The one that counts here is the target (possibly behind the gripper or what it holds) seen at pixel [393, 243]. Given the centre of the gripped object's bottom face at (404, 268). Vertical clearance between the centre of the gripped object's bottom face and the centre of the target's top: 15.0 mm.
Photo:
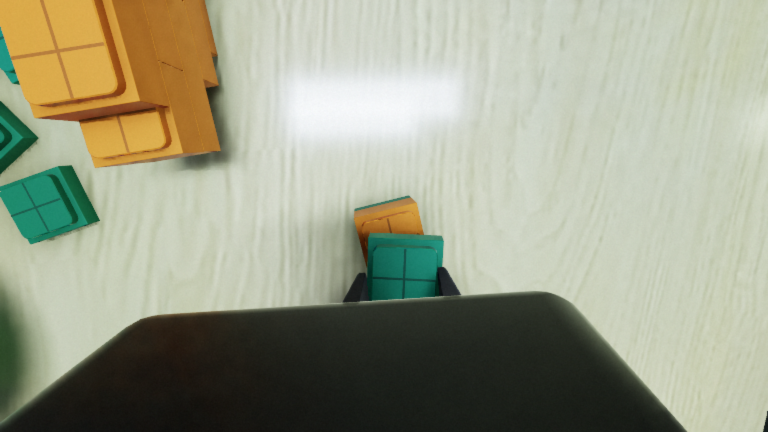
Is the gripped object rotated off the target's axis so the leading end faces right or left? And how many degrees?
7° right

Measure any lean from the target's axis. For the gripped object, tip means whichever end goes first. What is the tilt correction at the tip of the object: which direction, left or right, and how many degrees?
Left, 7°

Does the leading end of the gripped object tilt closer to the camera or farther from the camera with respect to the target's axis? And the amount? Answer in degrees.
3° farther

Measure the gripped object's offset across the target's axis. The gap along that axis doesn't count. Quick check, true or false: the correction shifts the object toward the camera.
True

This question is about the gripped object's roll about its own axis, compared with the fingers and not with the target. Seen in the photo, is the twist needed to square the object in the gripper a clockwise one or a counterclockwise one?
It's a counterclockwise twist.

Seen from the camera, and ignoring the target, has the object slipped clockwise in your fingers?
Yes

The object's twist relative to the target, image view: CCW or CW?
CW

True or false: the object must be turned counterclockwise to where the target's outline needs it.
True
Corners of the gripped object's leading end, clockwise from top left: (370, 232), (442, 235), (438, 303), (368, 299)
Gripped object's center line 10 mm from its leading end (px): (404, 275)
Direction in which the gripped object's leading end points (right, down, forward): [0.06, -0.18, 0.98]
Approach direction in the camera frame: [-0.07, -0.18, 0.98]
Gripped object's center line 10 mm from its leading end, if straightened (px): (407, 275)
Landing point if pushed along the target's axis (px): (400, 258)
